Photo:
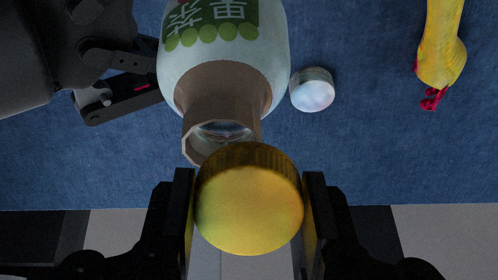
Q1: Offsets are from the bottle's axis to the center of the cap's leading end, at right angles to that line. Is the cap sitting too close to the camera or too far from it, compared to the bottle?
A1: Too close
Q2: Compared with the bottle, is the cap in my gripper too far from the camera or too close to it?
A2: It's too close to the camera.
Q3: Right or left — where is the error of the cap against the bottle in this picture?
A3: Right
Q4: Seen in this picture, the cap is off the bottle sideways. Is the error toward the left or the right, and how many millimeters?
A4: Toward the right, 9.9 mm
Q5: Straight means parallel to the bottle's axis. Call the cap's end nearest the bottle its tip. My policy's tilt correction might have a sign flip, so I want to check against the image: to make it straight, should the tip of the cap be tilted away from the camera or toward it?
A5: The tip should be tilted toward the camera.
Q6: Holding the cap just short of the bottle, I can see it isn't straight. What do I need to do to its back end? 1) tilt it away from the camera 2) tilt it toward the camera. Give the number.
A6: 1
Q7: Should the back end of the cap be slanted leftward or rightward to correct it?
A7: It should be slanted rightward.
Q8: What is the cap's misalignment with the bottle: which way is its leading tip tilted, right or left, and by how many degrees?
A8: Right, 2 degrees
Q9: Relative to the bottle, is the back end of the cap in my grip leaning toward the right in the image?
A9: No
